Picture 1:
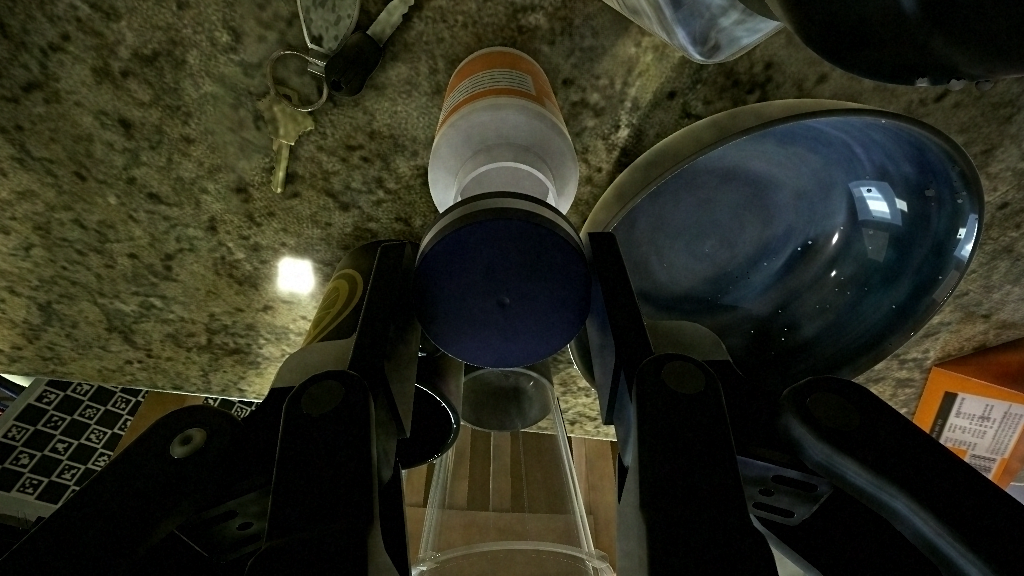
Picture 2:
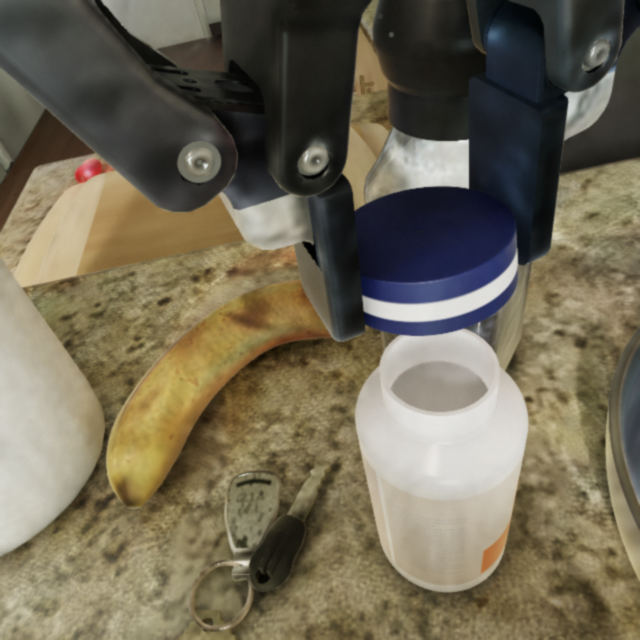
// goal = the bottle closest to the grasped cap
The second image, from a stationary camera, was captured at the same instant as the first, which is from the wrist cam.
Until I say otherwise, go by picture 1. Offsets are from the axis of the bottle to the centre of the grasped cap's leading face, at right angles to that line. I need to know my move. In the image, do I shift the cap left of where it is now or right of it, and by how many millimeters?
Right of it, 2 mm
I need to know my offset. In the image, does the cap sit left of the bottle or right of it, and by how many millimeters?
Left of it, 2 mm
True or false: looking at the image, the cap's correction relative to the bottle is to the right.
True
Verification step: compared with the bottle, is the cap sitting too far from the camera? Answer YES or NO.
NO
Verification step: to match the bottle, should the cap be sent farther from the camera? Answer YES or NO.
YES
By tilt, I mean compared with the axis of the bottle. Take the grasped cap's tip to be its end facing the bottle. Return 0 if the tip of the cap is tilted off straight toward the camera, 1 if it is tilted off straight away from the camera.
1
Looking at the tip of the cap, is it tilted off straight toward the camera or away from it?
Away
